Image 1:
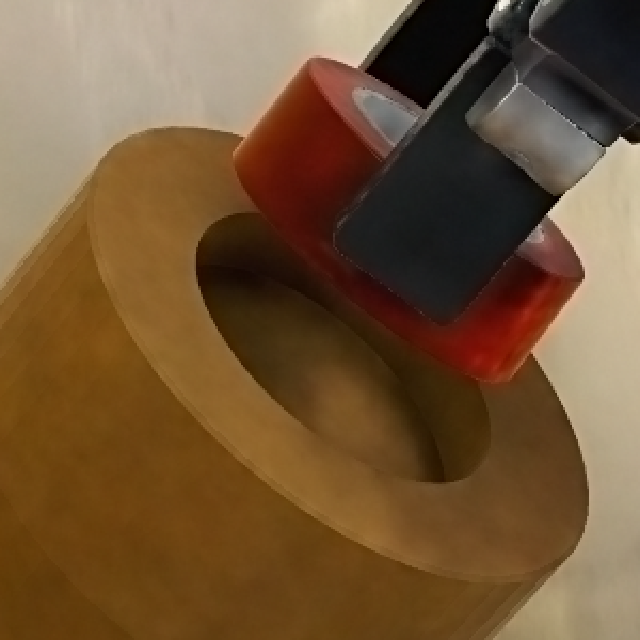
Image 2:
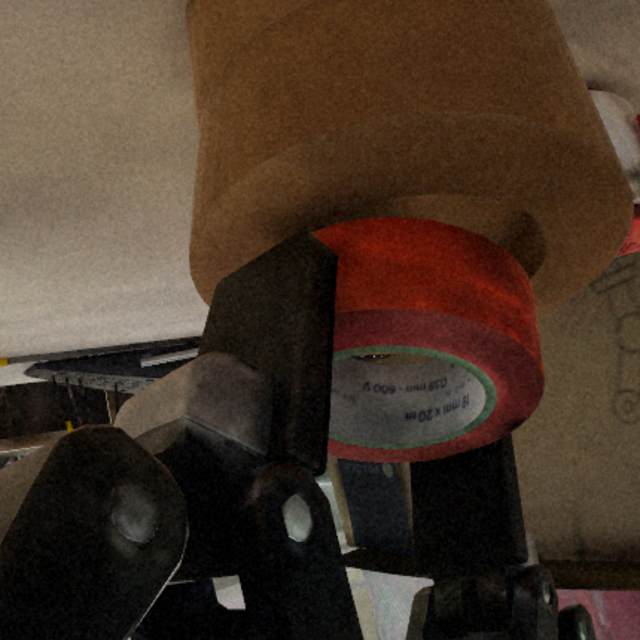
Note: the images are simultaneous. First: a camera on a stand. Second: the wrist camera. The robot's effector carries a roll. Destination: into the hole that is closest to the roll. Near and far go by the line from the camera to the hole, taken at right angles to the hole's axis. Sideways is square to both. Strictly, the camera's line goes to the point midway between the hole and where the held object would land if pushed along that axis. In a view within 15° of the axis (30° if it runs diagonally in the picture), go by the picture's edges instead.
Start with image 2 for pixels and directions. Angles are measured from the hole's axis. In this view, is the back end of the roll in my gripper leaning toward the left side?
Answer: Yes

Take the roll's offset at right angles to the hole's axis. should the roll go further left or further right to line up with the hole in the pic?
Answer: further right

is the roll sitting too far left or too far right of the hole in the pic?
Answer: too far left

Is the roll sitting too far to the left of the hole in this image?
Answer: Yes

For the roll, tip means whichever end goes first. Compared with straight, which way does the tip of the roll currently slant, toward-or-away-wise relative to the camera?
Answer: Away from the camera

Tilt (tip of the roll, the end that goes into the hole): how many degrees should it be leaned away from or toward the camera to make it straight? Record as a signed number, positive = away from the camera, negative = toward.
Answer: -14°

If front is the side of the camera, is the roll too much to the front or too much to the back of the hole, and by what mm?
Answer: Too much to the front, 3 mm.
